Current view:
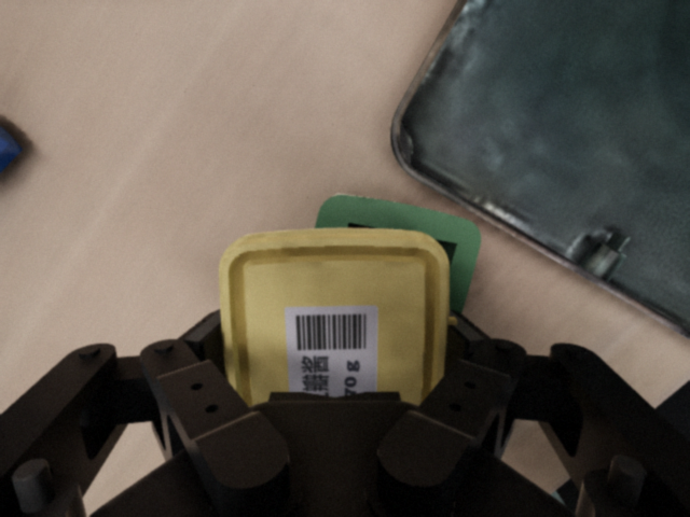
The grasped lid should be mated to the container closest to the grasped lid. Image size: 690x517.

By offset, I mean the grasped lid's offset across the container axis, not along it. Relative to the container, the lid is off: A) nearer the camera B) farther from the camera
B
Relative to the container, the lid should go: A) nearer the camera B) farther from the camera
A
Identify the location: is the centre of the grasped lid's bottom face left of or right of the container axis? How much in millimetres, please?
left, 19.1 mm
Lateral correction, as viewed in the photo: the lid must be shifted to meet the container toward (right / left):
Right
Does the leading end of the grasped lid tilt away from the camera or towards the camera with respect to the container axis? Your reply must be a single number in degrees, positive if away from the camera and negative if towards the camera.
1
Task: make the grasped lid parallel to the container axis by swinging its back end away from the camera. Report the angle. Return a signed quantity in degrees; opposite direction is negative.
1
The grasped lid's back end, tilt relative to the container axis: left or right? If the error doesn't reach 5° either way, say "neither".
neither
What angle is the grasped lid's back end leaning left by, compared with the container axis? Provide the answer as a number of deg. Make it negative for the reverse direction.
0
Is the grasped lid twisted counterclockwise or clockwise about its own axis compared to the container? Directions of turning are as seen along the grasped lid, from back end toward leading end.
counterclockwise
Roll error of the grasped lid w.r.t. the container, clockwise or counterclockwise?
counterclockwise
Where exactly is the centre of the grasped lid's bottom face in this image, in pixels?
[340, 355]
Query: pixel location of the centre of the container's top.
[383, 301]
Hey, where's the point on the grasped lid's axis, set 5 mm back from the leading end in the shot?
[341, 363]
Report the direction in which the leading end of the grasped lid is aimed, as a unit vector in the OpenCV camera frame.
[-0.03, -0.27, 0.96]
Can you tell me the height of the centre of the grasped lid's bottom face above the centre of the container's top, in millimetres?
32.5 mm
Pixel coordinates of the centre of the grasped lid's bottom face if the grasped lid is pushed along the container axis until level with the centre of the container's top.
[339, 315]
